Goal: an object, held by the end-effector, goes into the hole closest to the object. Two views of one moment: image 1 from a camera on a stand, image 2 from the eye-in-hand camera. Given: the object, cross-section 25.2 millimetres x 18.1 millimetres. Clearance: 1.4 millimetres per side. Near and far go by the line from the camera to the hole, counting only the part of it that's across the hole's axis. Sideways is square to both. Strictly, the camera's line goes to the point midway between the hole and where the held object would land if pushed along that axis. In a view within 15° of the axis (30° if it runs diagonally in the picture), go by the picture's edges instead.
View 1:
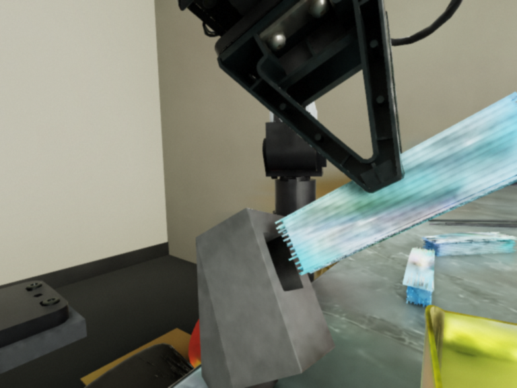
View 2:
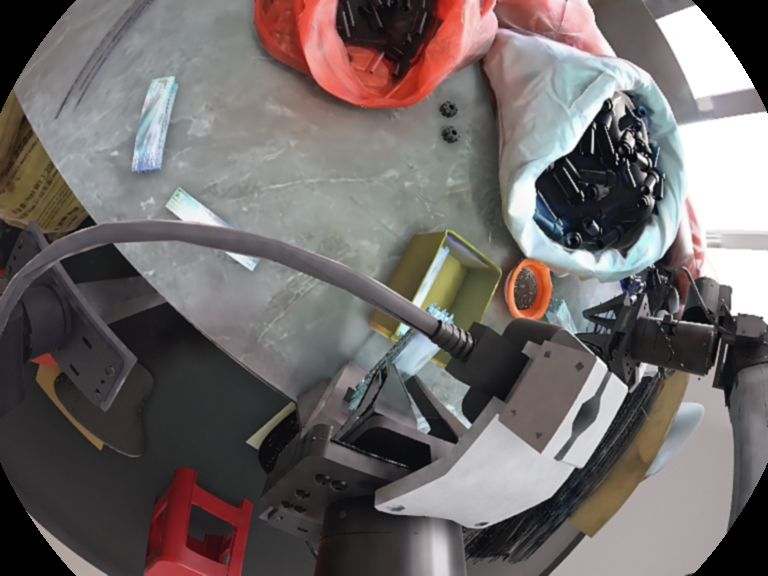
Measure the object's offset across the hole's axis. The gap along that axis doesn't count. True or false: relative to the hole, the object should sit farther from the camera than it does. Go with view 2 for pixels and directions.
True
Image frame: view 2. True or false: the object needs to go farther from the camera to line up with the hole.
True
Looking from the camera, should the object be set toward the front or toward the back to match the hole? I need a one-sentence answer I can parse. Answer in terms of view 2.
It should be set toward the back.
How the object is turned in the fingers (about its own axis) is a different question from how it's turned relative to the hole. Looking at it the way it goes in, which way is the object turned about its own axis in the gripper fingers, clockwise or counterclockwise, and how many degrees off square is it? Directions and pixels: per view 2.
8° clockwise
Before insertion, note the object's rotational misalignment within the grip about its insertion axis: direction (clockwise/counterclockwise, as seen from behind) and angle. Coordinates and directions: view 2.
Clockwise, 8°
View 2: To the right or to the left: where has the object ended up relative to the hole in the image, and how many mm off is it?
To the right, 2 mm
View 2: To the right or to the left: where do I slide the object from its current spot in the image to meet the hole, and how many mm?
To the left, 2 mm
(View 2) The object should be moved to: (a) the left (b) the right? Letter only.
a
